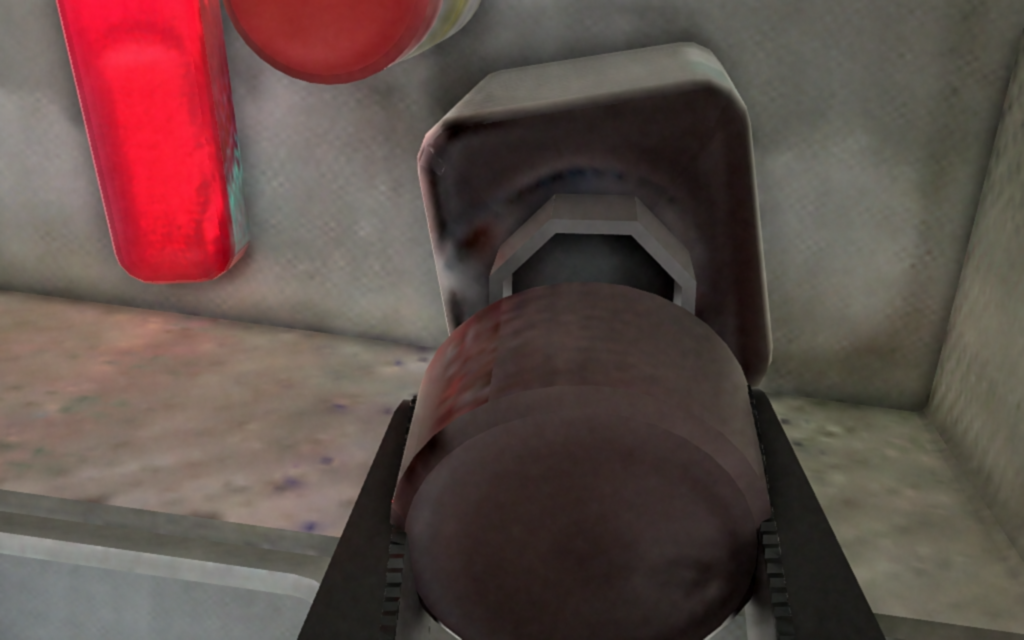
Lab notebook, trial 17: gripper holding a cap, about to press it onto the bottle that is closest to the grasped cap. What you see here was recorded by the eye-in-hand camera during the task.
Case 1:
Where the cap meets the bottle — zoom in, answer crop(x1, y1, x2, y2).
crop(270, 20, 890, 640)
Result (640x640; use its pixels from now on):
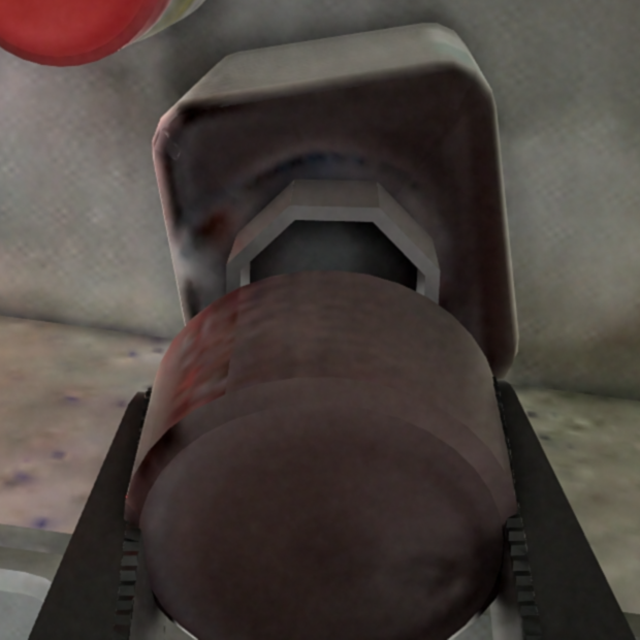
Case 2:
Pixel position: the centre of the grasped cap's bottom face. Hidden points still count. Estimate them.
(323, 415)
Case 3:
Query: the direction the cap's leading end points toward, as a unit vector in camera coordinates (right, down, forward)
[0.05, -0.53, 0.84]
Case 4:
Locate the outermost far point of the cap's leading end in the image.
(314, 543)
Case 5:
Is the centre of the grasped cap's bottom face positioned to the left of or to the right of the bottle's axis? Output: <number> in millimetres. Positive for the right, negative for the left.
-0.2
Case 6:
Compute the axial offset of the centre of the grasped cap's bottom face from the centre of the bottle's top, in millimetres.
25.2
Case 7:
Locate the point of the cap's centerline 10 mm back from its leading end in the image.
(323, 500)
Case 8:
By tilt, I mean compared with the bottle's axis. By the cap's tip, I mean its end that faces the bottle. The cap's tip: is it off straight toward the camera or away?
Toward, by 13°.
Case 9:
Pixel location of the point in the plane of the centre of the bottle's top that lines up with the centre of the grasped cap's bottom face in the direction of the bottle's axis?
(329, 312)
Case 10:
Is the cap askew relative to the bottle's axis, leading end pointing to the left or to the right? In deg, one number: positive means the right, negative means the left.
-2
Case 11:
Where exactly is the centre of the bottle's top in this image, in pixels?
(330, 309)
